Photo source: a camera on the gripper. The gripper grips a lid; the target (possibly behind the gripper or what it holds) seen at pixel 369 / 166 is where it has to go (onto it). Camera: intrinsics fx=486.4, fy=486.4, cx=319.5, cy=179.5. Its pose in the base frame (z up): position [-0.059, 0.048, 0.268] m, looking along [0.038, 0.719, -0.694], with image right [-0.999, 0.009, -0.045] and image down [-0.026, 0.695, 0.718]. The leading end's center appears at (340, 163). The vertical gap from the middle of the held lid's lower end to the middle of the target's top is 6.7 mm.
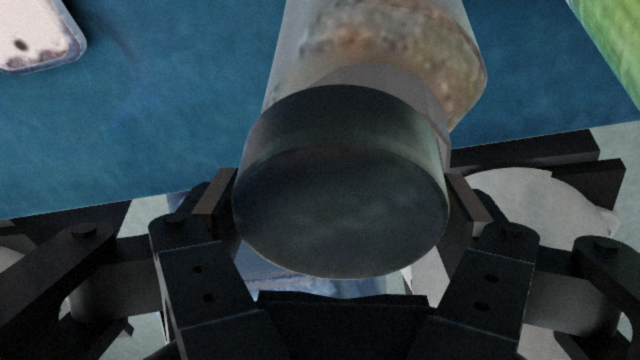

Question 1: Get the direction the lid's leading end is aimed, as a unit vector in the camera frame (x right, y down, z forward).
[0.04, -0.72, 0.69]

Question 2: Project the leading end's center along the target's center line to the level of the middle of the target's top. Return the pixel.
(340, 149)

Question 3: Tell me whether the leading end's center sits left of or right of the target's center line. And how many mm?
9.3 mm left

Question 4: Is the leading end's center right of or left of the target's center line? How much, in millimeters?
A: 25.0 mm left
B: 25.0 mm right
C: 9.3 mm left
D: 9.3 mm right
C

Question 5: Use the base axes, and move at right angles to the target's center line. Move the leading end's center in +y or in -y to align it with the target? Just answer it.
+y

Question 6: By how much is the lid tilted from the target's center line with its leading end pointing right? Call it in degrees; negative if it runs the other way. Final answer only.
0

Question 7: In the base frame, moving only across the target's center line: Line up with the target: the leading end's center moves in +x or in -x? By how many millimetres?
9.7 mm -x

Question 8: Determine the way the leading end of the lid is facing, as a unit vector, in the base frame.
[0.00, 0.00, -1.00]

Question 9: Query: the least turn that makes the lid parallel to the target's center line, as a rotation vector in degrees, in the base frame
[0, 0, 0]

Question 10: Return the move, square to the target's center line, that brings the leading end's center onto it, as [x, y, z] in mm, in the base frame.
[-9.7, 7.6, 0.0]

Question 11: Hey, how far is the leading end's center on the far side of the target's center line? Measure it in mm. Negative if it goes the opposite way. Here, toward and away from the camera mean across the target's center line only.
-8.0

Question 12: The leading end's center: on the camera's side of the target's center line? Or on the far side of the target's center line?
camera's side
